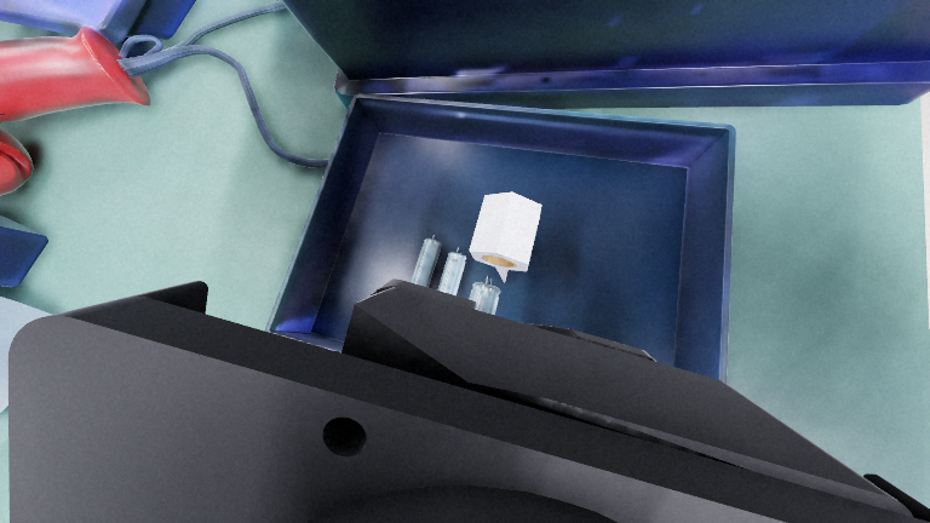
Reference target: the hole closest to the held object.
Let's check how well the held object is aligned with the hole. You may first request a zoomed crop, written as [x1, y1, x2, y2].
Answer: [440, 220, 570, 350]
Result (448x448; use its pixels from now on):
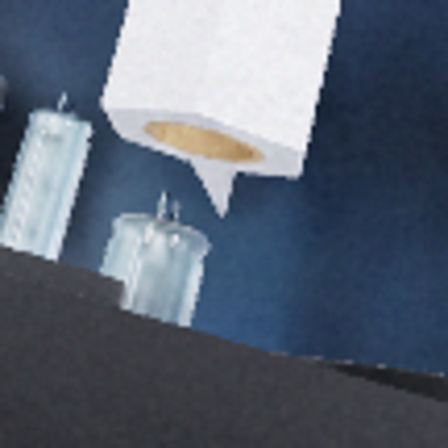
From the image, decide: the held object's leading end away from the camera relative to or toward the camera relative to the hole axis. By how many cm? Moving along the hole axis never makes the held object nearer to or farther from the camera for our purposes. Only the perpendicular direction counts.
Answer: Unclear from this view: probably between 0.80 cm toward and 0.30 cm away. A closer look or another angle would help.
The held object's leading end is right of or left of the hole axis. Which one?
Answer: Left
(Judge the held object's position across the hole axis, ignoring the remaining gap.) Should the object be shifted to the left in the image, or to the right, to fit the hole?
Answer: It should be shifted to the right.
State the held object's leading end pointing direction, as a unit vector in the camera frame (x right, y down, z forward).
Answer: [0.27, -0.95, 0.18]
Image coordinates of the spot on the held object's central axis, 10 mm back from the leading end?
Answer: (153, 266)
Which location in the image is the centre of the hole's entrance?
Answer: (202, 143)
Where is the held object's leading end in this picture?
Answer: (171, 196)
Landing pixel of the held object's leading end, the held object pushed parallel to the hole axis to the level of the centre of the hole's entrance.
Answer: (188, 133)
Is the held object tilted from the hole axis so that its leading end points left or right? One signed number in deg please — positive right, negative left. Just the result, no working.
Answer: 0
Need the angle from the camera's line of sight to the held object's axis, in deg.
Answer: 81
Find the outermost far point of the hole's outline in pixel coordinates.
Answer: (199, 154)
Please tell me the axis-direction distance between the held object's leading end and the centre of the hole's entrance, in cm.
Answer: 0.94
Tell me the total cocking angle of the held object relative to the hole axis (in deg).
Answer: 1
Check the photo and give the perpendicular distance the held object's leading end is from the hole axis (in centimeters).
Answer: 0.44
